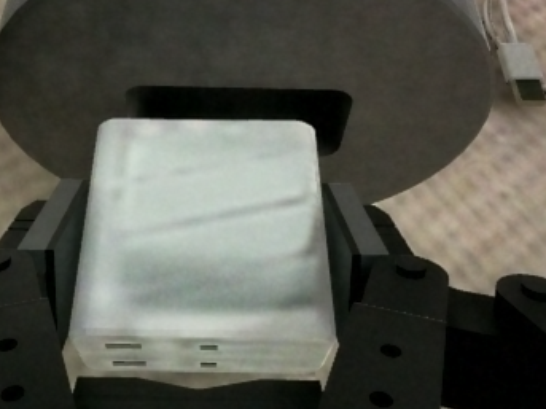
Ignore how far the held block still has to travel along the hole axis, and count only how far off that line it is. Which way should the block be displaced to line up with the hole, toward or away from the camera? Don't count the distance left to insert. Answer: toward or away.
away
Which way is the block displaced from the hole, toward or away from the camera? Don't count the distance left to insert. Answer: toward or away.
toward
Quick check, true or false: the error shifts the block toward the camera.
True
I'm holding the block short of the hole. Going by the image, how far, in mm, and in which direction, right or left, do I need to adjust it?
7.6 mm, right
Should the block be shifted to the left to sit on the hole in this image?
No
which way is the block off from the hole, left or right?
left
